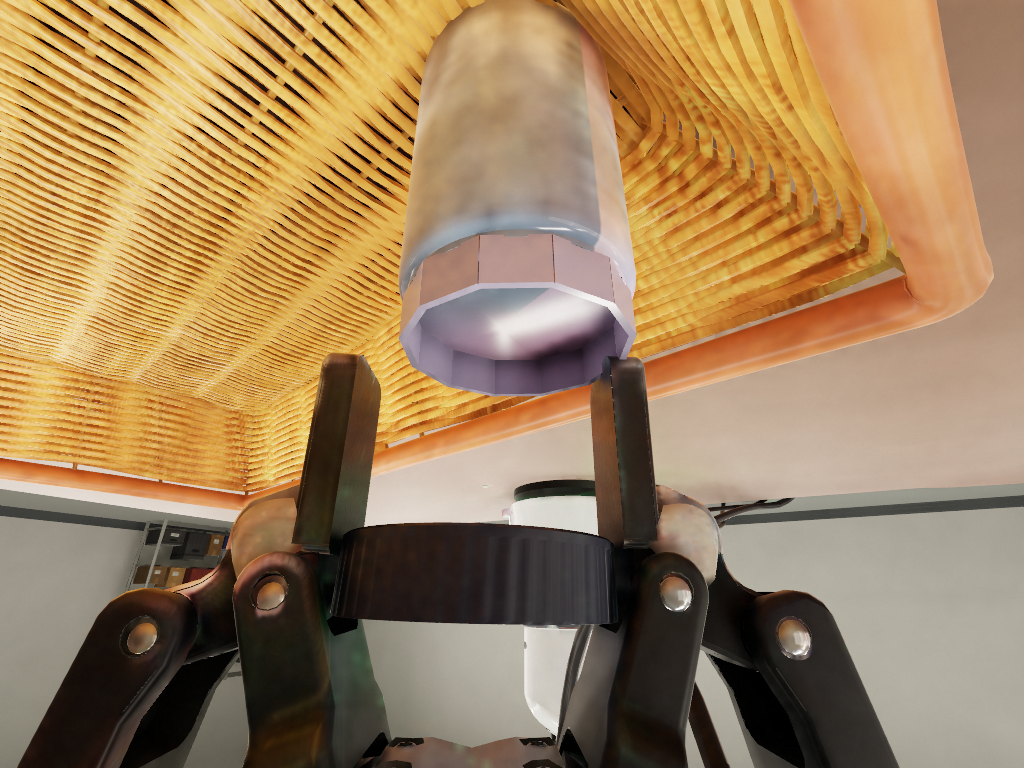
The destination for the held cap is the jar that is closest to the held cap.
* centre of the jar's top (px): [517, 352]
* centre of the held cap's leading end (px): [480, 541]
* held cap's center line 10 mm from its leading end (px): [477, 596]
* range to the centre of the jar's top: 9.3 cm
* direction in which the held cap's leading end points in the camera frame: [0.02, -0.91, 0.42]

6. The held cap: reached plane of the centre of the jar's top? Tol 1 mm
no
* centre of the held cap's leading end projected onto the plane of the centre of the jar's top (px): [484, 386]

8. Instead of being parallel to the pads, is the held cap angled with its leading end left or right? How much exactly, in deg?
1° right

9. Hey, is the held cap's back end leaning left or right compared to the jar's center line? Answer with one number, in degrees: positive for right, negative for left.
-1

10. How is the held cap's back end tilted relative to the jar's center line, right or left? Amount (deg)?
1° left

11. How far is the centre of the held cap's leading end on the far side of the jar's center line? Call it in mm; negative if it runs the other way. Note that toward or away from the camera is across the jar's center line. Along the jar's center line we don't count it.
16.4

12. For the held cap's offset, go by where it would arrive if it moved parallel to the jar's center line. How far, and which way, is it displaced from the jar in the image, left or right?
6.8 mm left

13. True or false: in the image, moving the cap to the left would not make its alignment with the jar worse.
False
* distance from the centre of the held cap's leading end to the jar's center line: 17.7 mm
